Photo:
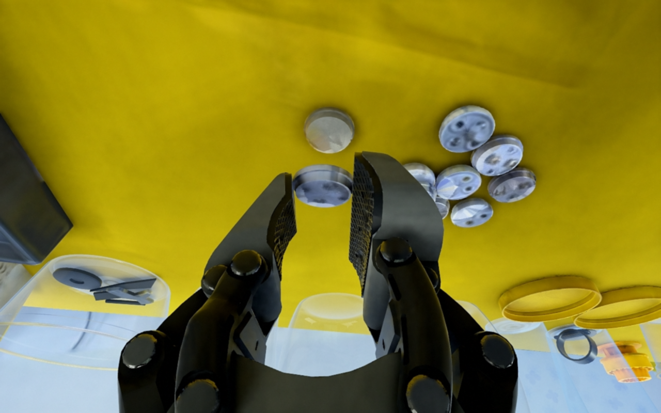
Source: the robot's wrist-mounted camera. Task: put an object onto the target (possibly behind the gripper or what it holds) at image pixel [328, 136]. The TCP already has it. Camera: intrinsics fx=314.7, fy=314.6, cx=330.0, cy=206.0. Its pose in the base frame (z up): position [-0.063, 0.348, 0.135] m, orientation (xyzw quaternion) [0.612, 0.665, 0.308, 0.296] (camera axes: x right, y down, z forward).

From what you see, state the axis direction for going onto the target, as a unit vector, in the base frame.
[0.00, 0.00, -1.00]

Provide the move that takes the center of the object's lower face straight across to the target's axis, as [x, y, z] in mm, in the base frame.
[4.6, 1.7, 0.0]

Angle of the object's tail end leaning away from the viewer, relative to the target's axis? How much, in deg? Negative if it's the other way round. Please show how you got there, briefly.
If it were straight, the object would be seen about 46° from end-on
It's seen about 58° from end-on
Its tail end leans 58 - 46 = 12° away from the viewer, so its leading end points toward the viewer
Answer: 12

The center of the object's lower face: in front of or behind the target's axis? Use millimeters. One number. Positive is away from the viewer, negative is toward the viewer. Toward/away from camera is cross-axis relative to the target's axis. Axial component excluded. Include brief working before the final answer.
Leading end at (323, 181), target at (328, 136)
Gap along the axis ≈ 36.1 mm
Pushed straight on, it lands at (326, 128)
Its miss has a component of 7.6 px toward the viewer
Scale that way ≈ 1.63 px/mm
Offset = 7.6 / 1.63 = 4.7 mm
Answer: -4.7

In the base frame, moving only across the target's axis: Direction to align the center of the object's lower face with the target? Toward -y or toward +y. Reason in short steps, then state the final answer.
Move to the right ≈ 1.5 mm, along [-0.04, 1.00, 0.00]
Move away from the viewer ≈ 4.6 mm, along [1.00, 0.04, 0.00]
y: 1.5 × 1.0 + 4.6 × 0.04 = 1.7 mm
Answer: +y

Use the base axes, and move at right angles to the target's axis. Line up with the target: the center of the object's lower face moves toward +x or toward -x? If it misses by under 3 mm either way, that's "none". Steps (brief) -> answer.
Move to the right ≈ 1.5 mm, along [-0.04, 1.00, 0.00]
Move away from the viewer ≈ 4.6 mm, along [1.00, 0.04, 0.00]
x: 1.5 × -0.04 + 4.6 × 1.0 = 4.5 mm
Answer: +x

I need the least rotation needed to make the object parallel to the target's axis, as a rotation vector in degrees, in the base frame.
[0, -12, 0]
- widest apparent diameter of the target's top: 46 px
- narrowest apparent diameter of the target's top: 37 px
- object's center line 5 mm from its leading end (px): (323, 191)
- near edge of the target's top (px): (329, 116)
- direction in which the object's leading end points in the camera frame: [0.03, -0.89, 0.46]
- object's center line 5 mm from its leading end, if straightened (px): (323, 189)
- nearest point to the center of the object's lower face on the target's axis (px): (327, 188)
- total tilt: 12°
